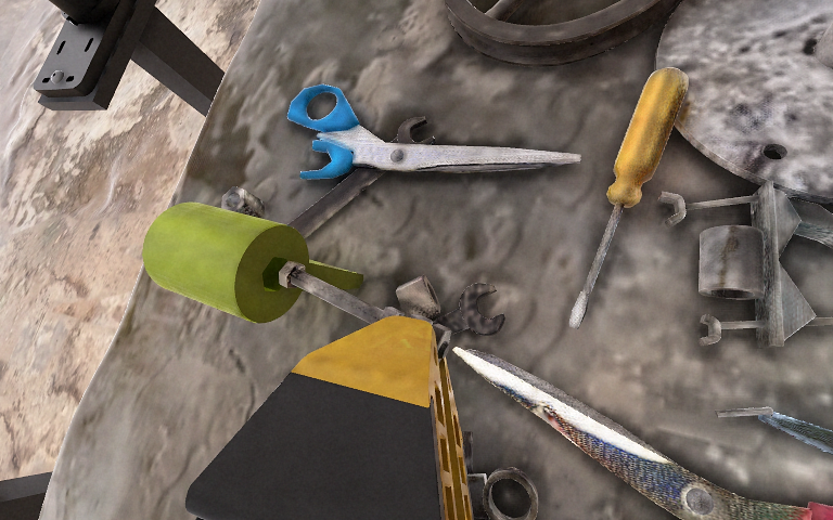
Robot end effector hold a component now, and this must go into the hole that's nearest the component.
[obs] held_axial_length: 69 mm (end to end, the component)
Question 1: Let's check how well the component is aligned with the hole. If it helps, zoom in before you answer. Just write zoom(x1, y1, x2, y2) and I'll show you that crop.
zoom(200, 200, 380, 380)
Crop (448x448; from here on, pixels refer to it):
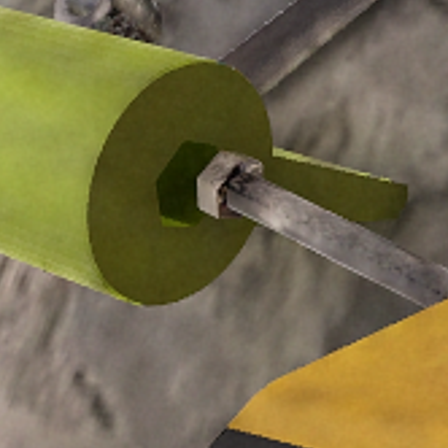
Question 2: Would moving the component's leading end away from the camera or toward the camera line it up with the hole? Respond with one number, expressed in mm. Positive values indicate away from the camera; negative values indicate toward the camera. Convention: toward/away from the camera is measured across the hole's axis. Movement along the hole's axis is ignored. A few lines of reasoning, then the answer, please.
Leading end at (221, 180), hole at (190, 184)
Gap along the axis ≈ 8.0 mm
Pushed straight in, it lands at (182, 168)
Its miss has a component of 12.6 px toward the camera
Scale that way ≈ 4.31 px/mm
Offset = 12.6 / 4.31 = 2.9 mm
Answer: 2.9
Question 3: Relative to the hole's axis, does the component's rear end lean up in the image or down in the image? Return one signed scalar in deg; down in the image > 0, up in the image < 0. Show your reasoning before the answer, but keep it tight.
Leading end at (221, 180)
30 mm back along its center line: (375, 257)
If it were straight, that would be at (384, 231)
The difference has a component of 27.9 px down in the image
At about 7.04 px/mm, that's 27.9 / 7.04 = 4.0 mm
Its rear end leans asin(4.0 / 30) = 8° that way, so its leading end points up in the image
Answer: 8
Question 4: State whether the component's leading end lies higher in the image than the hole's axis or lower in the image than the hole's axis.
Higher
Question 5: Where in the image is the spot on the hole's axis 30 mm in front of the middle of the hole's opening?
(344, 233)
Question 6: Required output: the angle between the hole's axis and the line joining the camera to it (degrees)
50°
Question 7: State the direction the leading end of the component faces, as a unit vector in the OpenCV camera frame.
[-0.86, -0.35, 0.38]
